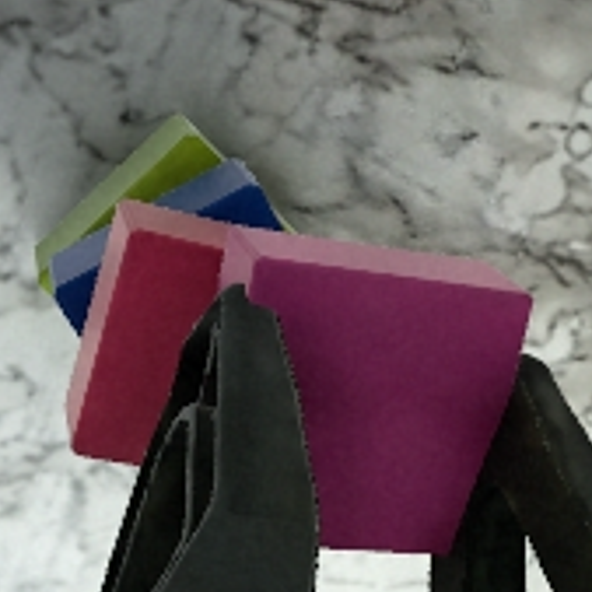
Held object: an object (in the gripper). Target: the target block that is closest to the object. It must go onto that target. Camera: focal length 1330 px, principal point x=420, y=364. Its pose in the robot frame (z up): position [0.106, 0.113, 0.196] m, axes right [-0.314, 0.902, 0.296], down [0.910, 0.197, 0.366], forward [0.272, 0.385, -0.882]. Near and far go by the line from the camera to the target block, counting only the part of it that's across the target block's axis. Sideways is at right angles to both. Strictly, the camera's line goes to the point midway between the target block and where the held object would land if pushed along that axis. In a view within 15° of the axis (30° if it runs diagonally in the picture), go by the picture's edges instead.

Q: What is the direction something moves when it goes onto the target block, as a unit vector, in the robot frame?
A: [0.00, 0.00, -1.00]
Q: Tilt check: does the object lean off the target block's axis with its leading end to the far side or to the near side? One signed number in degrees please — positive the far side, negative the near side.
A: 2
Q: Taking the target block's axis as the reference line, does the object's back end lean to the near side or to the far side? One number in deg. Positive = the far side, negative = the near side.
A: -2
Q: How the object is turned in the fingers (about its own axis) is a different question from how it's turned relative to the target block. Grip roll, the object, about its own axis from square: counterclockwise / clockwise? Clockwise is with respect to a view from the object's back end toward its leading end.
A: Counterclockwise
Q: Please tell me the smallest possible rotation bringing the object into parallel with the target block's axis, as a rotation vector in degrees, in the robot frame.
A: [0, 3, 0]
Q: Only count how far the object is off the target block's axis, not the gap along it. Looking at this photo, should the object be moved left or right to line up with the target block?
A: It should be moved left.
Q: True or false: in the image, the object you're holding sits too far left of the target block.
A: False
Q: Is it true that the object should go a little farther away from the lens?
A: Yes
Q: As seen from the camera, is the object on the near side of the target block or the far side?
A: near
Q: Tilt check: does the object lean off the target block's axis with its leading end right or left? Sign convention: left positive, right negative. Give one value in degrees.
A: 2
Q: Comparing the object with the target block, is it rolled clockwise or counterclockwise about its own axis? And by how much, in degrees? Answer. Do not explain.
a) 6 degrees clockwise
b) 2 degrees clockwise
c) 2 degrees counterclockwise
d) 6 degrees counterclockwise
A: d
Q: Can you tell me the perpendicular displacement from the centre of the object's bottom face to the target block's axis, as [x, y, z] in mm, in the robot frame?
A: [8.3, -7.8, 0.0]
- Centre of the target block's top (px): x=223, y=371
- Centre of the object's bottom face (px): x=335, y=372
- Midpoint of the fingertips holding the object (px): x=370, y=352
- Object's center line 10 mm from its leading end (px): x=360, y=403
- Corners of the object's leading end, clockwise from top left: x=227, y=223, x=486, y=260, x=430, y=504, x=181, y=487
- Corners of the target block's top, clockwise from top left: x=130, y=227, x=376, y=286, x=306, y=498, x=67, y=458
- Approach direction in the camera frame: [-0.30, -0.37, 0.88]
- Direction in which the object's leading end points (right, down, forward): [-0.32, -0.32, 0.89]
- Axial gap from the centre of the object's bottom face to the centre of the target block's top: 16.6 mm
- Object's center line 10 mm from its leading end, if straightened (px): x=358, y=408
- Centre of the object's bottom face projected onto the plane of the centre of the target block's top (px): x=303, y=322
